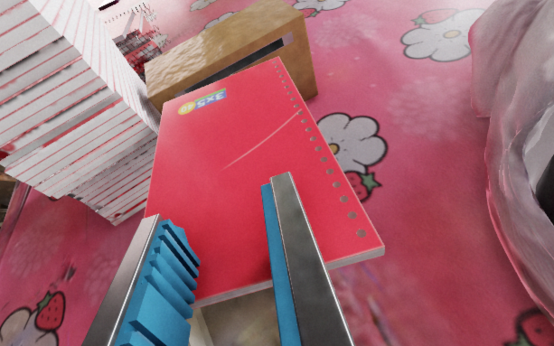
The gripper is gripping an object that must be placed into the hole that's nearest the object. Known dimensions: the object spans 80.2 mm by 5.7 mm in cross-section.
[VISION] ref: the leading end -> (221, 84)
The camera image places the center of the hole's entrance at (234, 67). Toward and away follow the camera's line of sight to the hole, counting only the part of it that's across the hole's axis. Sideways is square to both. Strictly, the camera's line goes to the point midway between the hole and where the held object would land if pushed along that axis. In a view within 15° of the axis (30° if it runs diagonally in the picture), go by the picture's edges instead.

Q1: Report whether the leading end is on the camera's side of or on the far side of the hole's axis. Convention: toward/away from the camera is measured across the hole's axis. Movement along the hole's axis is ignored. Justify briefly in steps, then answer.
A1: Leading end at (221, 84), hole at (234, 67)
Gap along the axis ≈ 26.7 mm
Pushed straight in, it lands at (212, 67)
Its miss has a component of 12.9 px towards the camera
Scale that way ≈ 1.31 px/mm
Offset = 12.9 / 1.31 = 9.8 mm
Final answer: Camera's side
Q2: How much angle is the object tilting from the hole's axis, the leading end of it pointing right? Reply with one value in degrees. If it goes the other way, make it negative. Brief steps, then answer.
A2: Leading end at (221, 84)
50 mm back along its center line: (227, 130)
If it were straight, that would be at (244, 128)
The difference has a component of 15.5 px left
At about 1.94 px/mm, that's 15.5 / 1.94 = 8.0 mm
Its rear end leans asin(8.0 / 50) = 9° that way, so its leading end points right
Final answer: 9
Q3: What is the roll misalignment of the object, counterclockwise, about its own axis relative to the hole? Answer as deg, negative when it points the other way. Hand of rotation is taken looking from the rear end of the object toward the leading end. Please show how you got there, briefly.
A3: Across its leading end, its midline runs from (166, 106) to (279, 60)
Matched to the hole, that would run from (167, 107) to (279, 58)
So it's rolled about 2° clockwise
Final answer: -2
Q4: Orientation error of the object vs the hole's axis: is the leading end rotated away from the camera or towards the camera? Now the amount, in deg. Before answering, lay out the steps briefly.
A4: Leading end at (221, 84)
50 mm back along its center line: (227, 130)
If it were straight, that would be at (244, 128)
The difference has a component of 6.2 px towards the camera
At about 1.53 px/mm, that's 6.2 / 1.53 = 4.1 mm
Its rear end leans asin(4.1 / 50) = 5° that way, so its leading end points away from the camera
Final answer: 5 deg away
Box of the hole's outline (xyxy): [184, 37, 284, 97]
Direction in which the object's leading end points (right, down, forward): [-0.15, -0.70, 0.70]
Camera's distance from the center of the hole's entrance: 20.4 cm
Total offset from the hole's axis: 16.6 mm
